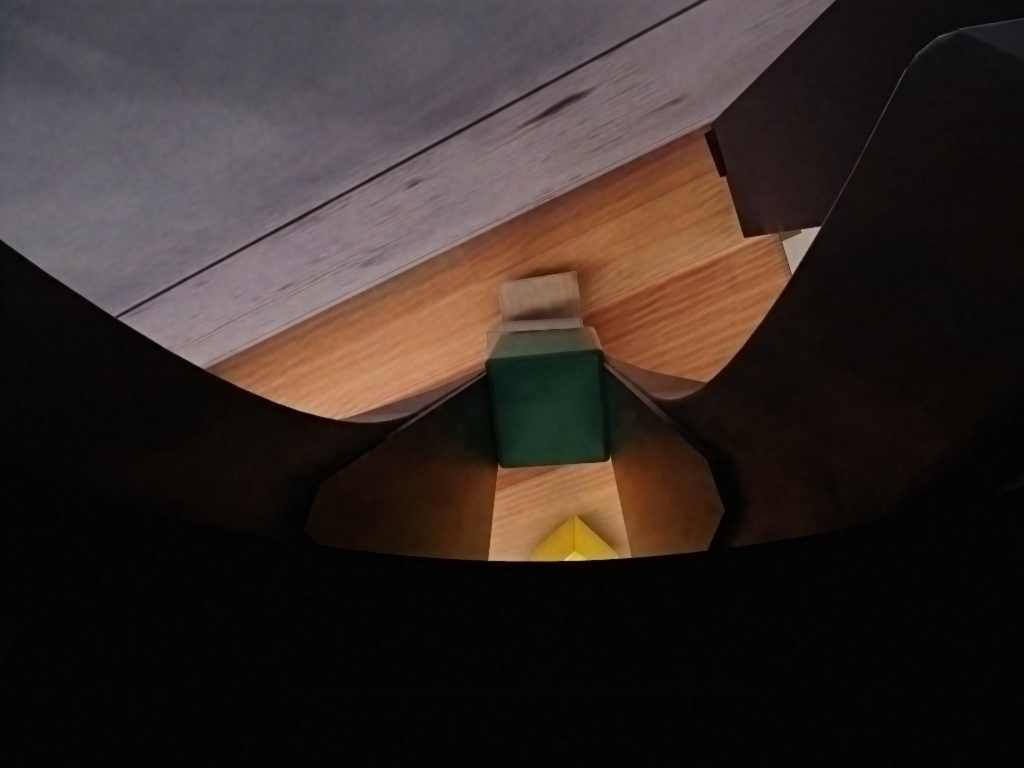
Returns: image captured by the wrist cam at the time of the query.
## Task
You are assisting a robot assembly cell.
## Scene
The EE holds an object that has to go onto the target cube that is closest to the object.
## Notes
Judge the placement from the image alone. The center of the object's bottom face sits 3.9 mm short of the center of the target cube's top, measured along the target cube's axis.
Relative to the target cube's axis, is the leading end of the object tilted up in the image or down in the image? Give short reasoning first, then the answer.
Leading end at [549, 377]
20 mm back along its center line: [549, 401]
If it were straight, that would be at [547, 395]
The difference has a component of 6.4 px down in the image
At about 3.71 px/mm, that's 6.4 / 3.71 = 1.7 mm
Its tail end leans asin(1.7 / 20) = 5° that way, so its leading end points up in the image
Answer: up
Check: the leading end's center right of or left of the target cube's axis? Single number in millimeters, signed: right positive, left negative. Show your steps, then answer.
Leading end at [549, 377], target cube at [534, 378]
Gap along the axis ≈ 3.9 mm
Pushed straight on, it lands at [550, 375]
Its miss has a component of 16.0 px right
Scale that way ≈ 3.25 px/mm
Offset = 16.0 / 3.25 = 4.9 mm
Answer: +4.9
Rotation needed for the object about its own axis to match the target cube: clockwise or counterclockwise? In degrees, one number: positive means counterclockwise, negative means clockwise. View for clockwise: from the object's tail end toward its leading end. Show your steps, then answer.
Across its leading end, its midline runs from [502, 381] to [597, 373]
Matched to the target cube, that would run from [502, 380] to [598, 375]
So it's rolled about 2° counterclockwise
Answer: -2
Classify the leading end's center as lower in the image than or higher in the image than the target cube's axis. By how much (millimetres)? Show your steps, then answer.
Leading end at [549, 377], target cube at [534, 378]
Gap along the axis ≈ 3.9 mm
Pushed straight on, it lands at [550, 375]
Its miss has a component of 3.5 px up in the image
Scale that way ≈ 3.16 px/mm
Offset = 3.5 / 3.16 = 1.1 mm
Answer: higher, 1.1 mm
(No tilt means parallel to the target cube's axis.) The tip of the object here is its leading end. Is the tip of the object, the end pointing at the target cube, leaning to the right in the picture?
No
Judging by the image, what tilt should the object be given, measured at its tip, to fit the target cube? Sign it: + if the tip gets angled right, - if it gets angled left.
2°
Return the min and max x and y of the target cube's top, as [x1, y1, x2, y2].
[485, 327, 582, 425]
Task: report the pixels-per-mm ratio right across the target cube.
3.2
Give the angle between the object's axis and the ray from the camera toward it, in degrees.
18°
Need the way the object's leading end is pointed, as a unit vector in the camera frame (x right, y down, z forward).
[0.08, -0.32, 0.94]
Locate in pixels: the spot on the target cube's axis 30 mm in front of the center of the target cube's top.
[526, 405]
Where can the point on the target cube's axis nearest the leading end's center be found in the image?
[533, 381]
